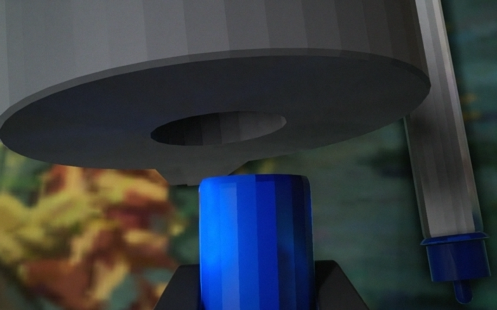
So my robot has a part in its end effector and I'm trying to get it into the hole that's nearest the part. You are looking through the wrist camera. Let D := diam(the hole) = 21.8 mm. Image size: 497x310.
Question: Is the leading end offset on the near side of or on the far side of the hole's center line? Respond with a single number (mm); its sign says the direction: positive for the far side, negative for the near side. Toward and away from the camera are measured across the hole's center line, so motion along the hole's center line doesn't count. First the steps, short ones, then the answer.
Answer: Leading end at x=254, y=179, hole at x=218, y=130
Gap along the axis ≈ 8.7 mm
Pushed straight in, it lands at x=247, y=125
Its miss has a component of 1.5 px to the near side
Scale that way ≈ 1.44 px/mm
Offset = 1.5 / 1.44 = 1.0 mm
Answer: -1.0
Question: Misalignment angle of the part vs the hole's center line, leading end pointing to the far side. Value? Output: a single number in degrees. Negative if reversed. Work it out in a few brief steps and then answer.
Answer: If it were straight, the part would be seen about 82° from end-on
It's seen about 85° from end-on
Its back end leans 85 - 82 = 3° to the far side, so its leading end points to the near side
Answer: -3
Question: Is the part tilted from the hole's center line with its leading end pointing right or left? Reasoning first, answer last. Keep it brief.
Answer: Leading end at x=254, y=179
10 mm back along its center line: x=256, y=243
If it were straight, that would be at x=262, y=243
The difference has a component of 5.6 px left
At about 6.49 px/mm, that's 5.6 / 6.49 = 0.9 mm
Its back end leans asin(0.9 / 10) = 5° that way, so its leading end points right
Answer: right
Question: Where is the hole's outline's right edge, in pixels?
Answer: x=286, y=122
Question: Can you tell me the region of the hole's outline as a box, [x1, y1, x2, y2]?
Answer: [150, 111, 285, 145]
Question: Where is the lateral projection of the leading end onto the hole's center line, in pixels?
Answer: x=224, y=183
